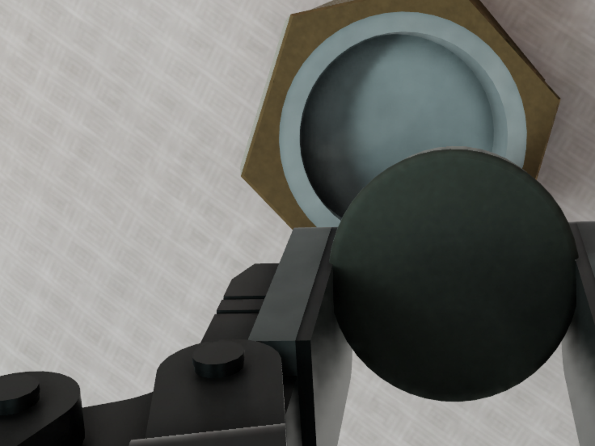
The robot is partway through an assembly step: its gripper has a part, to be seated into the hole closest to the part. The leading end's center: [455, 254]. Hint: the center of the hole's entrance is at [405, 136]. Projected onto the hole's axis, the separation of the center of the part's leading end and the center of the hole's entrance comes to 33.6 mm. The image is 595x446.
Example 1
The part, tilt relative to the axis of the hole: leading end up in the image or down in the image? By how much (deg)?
down, 2 deg
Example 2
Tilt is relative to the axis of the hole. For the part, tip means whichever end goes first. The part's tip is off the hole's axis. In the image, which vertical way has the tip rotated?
Down
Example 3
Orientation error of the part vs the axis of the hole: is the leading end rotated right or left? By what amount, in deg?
right, 11 deg
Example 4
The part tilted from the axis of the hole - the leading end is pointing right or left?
right
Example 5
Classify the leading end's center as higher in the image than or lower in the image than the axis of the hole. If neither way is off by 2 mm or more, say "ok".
lower
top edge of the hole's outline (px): [405, 31]
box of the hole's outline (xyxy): [299, 31, 507, 241]
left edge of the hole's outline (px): [299, 137]
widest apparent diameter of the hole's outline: 210 px
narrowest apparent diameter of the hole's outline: 206 px
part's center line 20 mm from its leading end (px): [454, 273]
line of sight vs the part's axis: 6 deg
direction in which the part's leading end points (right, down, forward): [0.01, 0.03, 1.00]
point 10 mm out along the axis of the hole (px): [414, 139]
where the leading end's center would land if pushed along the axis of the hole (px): [418, 224]
